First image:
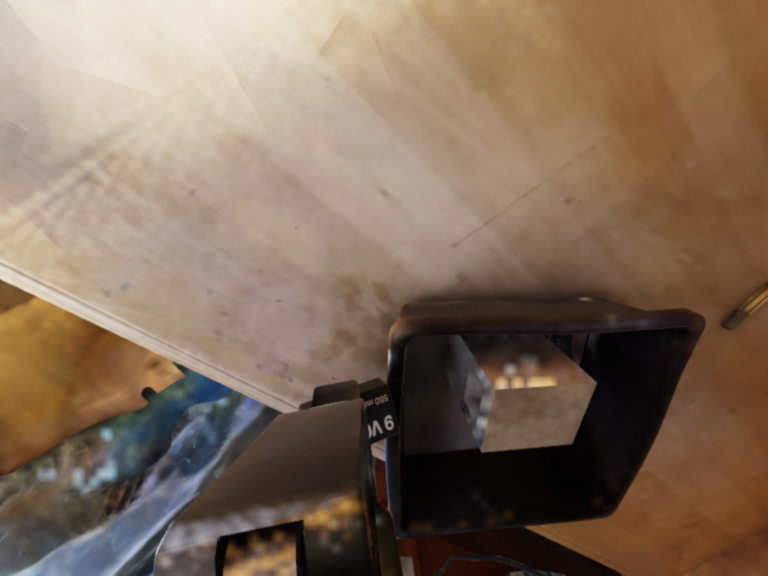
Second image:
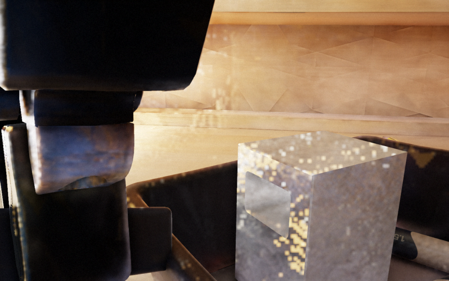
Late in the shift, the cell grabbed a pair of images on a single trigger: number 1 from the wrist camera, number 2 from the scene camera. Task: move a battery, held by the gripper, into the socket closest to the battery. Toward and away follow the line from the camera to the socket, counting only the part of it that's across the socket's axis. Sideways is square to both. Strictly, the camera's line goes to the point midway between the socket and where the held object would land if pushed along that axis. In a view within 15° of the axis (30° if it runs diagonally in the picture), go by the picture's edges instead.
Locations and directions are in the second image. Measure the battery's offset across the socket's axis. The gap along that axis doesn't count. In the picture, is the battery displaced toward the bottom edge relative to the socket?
Yes
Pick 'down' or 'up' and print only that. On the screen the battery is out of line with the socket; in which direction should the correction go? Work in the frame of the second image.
up
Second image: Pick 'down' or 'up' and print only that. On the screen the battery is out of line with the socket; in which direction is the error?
down
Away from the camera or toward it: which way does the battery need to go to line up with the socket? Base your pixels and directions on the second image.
away
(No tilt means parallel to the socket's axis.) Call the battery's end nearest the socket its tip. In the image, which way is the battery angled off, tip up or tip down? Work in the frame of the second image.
Tip down
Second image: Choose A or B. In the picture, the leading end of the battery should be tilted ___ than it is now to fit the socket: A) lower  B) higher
B
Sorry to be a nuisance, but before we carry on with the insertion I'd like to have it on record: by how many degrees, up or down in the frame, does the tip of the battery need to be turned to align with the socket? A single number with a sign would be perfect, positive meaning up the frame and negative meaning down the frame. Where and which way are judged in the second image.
+10°
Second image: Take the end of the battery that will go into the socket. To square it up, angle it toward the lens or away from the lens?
Toward the lens
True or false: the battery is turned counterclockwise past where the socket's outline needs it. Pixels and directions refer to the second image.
True
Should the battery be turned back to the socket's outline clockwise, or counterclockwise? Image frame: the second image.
clockwise
